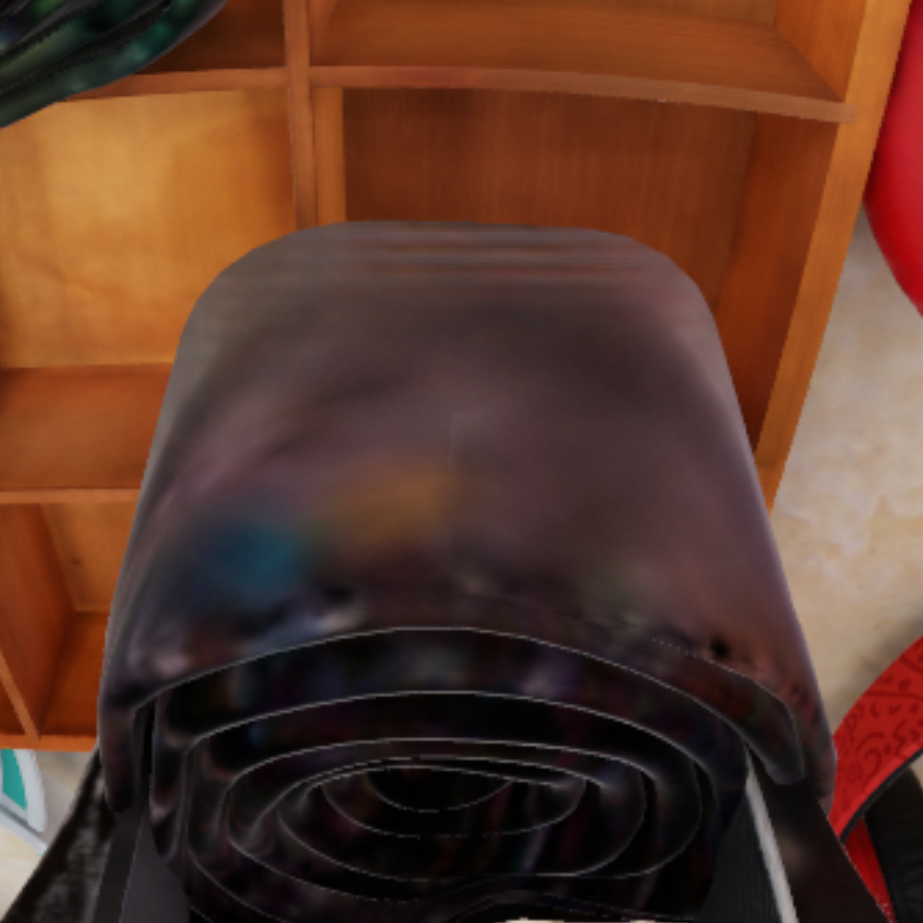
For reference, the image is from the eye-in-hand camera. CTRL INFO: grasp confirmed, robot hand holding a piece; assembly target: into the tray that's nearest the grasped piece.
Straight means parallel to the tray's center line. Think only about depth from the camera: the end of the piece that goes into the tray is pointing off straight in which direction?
Toward the camera

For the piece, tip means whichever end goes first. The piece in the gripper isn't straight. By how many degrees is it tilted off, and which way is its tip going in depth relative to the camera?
5°, tip toward the camera

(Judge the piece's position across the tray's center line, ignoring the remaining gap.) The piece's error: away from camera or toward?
Away from the camera.

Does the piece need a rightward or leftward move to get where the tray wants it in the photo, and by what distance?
Rightward, 20.0 mm

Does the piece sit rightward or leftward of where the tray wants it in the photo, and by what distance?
Leftward, 20.0 mm

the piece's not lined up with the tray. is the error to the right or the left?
to the left
